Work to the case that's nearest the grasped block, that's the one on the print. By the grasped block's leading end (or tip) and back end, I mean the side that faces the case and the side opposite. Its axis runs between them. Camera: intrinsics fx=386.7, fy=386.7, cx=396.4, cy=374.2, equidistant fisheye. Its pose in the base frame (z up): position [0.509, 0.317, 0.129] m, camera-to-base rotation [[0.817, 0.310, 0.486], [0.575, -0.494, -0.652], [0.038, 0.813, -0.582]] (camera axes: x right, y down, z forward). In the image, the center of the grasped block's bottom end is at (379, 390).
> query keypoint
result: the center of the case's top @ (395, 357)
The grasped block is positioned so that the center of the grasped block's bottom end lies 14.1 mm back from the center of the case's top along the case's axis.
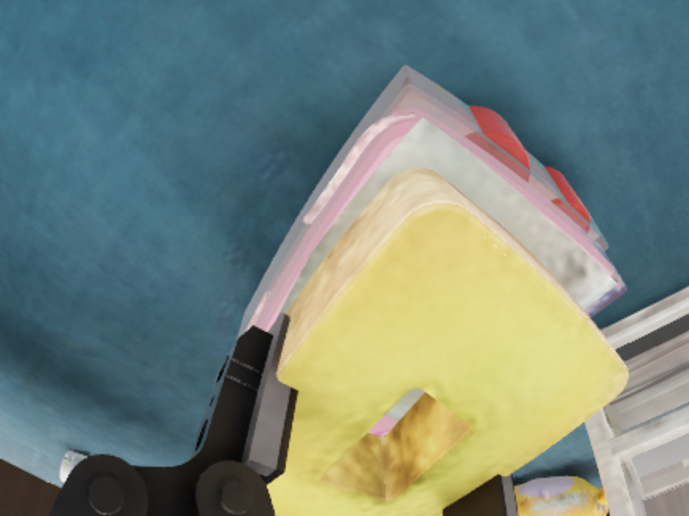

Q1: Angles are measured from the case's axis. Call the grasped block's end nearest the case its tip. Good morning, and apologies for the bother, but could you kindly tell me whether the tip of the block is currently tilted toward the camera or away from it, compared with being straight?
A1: Away

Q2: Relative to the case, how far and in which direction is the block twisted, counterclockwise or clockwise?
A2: It's twisted 4.7° clockwise.

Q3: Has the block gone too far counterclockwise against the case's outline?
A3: No

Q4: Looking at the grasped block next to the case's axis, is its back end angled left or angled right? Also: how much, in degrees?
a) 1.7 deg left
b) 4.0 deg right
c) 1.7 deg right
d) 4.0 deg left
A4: b

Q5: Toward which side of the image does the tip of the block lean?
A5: Left

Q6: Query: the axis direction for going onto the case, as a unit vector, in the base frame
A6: [0.00, 0.00, -1.00]

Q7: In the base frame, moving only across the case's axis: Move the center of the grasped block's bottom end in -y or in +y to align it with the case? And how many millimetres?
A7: 0 mm

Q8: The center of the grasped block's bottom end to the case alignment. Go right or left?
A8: right

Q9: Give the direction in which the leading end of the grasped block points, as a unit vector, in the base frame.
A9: [0.05, -0.20, -0.98]

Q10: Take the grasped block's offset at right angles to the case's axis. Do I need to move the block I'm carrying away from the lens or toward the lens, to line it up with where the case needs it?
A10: I need to move it away from the lens.

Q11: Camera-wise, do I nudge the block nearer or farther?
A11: farther

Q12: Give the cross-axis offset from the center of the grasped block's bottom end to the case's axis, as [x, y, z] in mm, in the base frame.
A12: [5.9, 0.3, 0.0]

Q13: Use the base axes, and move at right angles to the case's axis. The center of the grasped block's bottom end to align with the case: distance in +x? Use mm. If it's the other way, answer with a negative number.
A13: 6

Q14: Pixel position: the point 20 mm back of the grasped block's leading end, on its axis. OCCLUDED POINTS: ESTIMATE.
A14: (386, 447)

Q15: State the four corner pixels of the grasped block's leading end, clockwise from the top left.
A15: (410, 147), (595, 321), (367, 502), (201, 446)

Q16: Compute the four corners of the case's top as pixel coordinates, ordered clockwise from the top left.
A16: (415, 107), (630, 292), (387, 455), (220, 409)

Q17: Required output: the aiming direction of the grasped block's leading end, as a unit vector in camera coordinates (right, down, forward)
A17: [-0.11, -0.68, 0.73]

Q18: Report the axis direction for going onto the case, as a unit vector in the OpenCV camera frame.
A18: [-0.04, -0.81, 0.58]

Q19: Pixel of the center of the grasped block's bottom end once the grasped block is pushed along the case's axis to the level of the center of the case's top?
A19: (379, 351)

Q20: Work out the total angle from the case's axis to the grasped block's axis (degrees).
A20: 11.9 deg
